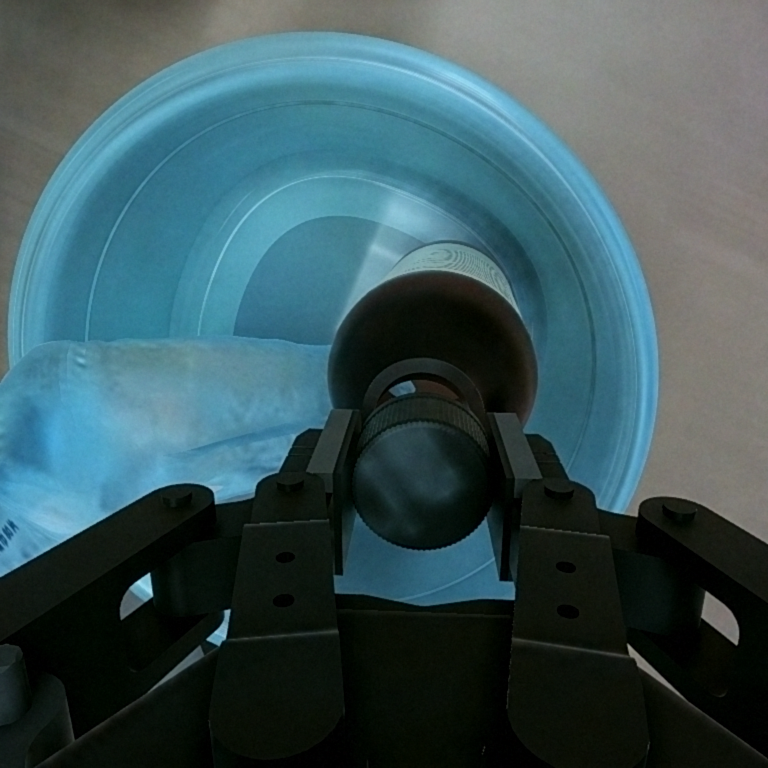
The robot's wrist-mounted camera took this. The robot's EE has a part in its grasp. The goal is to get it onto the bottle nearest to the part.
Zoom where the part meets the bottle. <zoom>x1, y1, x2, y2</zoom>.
<zoom>290, 330, 550, 590</zoom>
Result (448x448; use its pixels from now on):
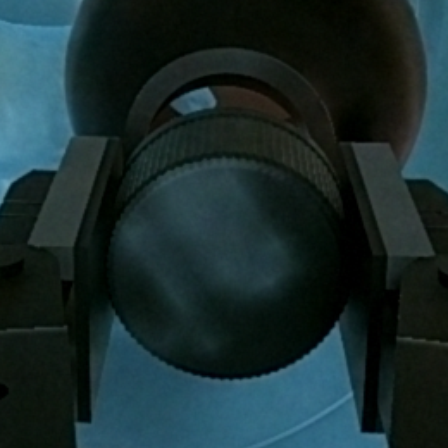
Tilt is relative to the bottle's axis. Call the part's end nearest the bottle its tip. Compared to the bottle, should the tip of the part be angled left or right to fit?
Right.
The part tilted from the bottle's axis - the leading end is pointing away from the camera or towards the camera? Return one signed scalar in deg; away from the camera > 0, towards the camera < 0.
1
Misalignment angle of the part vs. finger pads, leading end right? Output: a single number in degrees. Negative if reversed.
0
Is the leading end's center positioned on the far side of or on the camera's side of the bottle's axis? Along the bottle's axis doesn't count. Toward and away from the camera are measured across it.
far side
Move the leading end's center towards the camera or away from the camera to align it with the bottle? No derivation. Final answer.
towards
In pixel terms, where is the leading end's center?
[228, 216]
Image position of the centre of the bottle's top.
[227, 152]
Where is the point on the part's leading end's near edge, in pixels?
[251, 108]
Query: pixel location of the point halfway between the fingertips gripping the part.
[227, 223]
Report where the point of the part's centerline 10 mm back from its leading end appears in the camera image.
[227, 247]
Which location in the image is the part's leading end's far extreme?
[205, 318]
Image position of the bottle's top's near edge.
[249, 50]
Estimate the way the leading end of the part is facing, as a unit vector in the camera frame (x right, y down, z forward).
[0.06, -0.29, 0.96]
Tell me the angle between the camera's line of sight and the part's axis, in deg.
23
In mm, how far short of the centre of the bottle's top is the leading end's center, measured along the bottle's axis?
20.7 mm
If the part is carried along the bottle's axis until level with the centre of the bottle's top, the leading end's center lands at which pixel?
[238, 162]
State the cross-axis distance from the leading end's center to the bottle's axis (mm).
2.2
